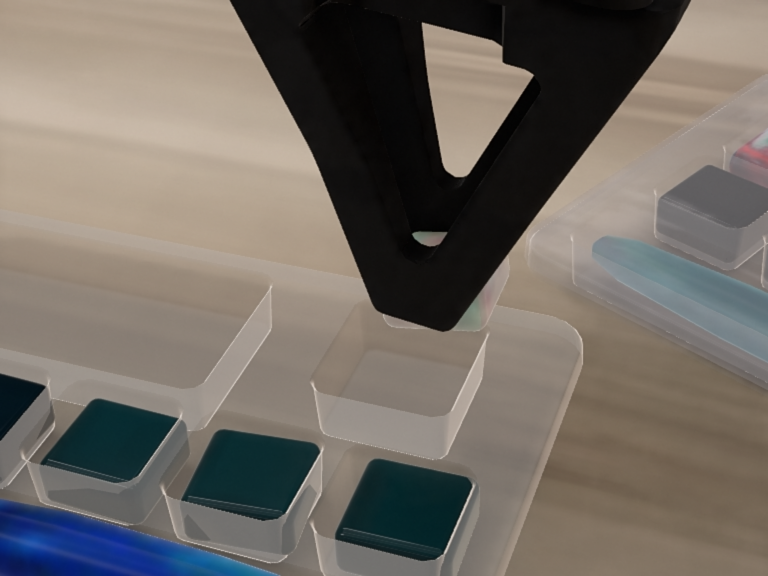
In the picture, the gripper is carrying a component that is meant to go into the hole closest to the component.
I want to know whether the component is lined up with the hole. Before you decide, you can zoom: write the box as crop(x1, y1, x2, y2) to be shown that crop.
crop(250, 126, 700, 576)
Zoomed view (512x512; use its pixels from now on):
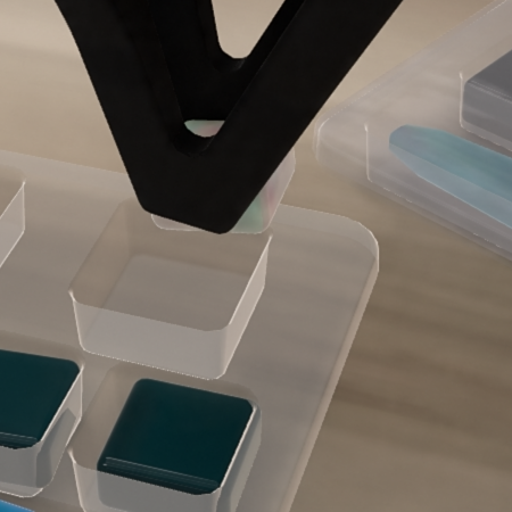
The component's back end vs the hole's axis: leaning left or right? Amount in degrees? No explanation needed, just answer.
Left, 6°
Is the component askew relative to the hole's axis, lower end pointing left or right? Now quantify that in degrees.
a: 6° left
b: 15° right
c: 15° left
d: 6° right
d
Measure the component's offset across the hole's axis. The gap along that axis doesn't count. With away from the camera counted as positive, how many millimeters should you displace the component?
4 mm
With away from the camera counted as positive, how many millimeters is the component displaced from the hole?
-4 mm
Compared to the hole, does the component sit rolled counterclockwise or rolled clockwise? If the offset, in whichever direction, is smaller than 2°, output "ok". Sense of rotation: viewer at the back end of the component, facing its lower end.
Counterclockwise
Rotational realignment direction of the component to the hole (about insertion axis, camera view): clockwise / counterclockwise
clockwise
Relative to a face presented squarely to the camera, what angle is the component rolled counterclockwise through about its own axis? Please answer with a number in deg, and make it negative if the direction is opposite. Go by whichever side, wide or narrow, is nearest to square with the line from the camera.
-19
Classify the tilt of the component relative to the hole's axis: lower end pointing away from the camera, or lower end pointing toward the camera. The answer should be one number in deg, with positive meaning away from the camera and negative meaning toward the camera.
-7
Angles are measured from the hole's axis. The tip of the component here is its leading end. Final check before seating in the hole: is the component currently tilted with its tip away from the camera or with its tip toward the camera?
It is tilted with its tip 7° toward the camera.
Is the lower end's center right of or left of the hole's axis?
Right
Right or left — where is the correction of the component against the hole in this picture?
Left
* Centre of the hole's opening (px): (172,259)
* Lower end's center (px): (226,202)
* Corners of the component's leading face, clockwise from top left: (189,168), (298,172), (267,240), (151,234)
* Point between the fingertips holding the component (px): (200,182)
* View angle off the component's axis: 60°
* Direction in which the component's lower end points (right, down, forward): [0.14, 0.86, 0.49]
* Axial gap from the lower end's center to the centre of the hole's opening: 15 mm
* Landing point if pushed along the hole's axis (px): (226,274)
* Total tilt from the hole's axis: 10°
